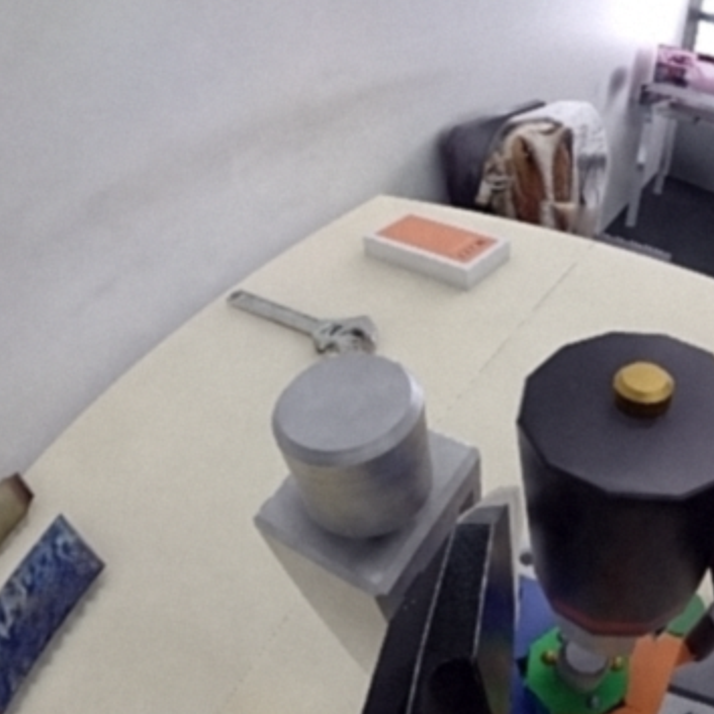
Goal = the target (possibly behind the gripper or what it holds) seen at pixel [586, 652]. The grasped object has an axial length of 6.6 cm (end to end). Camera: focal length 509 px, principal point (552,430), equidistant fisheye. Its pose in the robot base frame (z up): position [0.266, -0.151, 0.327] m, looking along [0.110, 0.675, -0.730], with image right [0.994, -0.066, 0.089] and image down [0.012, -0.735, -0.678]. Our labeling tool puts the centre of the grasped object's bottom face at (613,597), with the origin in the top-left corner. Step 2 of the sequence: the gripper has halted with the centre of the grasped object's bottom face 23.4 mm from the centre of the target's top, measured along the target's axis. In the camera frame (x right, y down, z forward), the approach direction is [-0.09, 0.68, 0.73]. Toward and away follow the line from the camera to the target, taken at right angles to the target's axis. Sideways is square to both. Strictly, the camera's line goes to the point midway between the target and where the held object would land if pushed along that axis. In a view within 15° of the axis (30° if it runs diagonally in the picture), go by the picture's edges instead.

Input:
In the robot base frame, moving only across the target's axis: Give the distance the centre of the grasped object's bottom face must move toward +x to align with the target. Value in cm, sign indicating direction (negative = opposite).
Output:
-0.34
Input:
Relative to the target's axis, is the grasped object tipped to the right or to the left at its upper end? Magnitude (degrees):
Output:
left, 7°
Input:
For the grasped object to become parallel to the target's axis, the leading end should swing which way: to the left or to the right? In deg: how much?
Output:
left, 7°
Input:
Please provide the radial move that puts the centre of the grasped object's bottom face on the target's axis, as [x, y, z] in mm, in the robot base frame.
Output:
[-3.4, -6.1, 0.0]
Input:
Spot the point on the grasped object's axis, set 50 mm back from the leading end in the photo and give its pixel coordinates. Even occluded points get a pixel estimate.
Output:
(634,456)
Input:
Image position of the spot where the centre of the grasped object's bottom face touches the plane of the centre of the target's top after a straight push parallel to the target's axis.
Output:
(596,631)
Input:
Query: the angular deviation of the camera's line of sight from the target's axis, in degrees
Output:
20°
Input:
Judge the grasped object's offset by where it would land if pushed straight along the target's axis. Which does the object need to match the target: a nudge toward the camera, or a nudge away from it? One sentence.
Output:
It needs a nudge toward the camera.
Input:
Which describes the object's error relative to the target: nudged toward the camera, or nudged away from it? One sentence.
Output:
It's nudged away from the camera.
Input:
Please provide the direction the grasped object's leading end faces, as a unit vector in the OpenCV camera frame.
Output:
[0.03, 0.70, 0.72]
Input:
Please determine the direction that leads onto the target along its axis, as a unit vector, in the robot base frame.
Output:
[0.00, 0.00, -1.00]
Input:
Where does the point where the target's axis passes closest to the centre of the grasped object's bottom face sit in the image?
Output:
(601,621)
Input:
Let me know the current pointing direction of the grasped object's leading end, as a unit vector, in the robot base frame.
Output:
[0.12, -0.03, -0.99]
